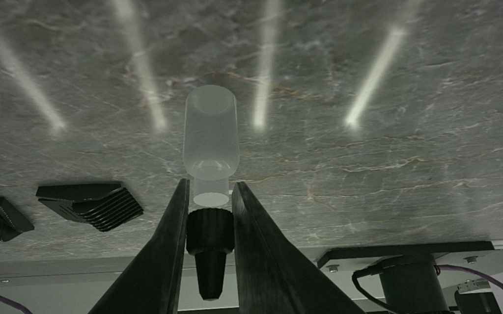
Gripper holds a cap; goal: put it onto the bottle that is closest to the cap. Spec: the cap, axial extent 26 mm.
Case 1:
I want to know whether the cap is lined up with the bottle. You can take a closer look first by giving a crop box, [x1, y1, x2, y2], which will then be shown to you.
[120, 164, 270, 314]
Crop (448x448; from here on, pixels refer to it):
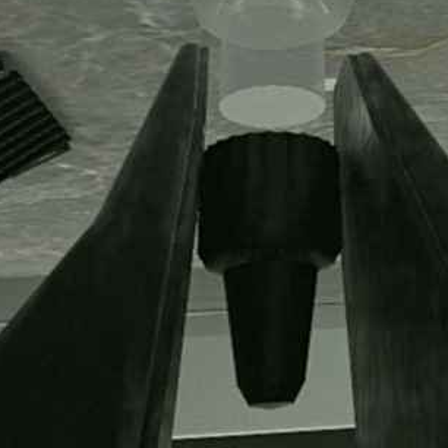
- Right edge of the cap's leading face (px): (338, 152)
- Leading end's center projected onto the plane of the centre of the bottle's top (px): (270, 119)
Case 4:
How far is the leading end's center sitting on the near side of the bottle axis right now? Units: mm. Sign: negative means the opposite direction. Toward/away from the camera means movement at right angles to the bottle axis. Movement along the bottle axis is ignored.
-3
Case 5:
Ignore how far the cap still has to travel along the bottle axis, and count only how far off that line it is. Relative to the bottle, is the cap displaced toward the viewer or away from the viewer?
Away from the viewer
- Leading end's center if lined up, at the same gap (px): (272, 144)
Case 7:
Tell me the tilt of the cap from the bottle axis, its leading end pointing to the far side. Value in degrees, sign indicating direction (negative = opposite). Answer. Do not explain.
-1.3
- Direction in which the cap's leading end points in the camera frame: [-0.07, -0.87, 0.49]
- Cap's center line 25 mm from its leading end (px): (271, 399)
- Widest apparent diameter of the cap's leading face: 138 px
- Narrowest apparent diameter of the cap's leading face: 46 px
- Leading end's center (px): (270, 154)
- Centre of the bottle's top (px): (272, 107)
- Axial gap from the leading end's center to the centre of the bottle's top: 4 mm
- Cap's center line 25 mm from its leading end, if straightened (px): (269, 399)
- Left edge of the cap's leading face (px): (200, 156)
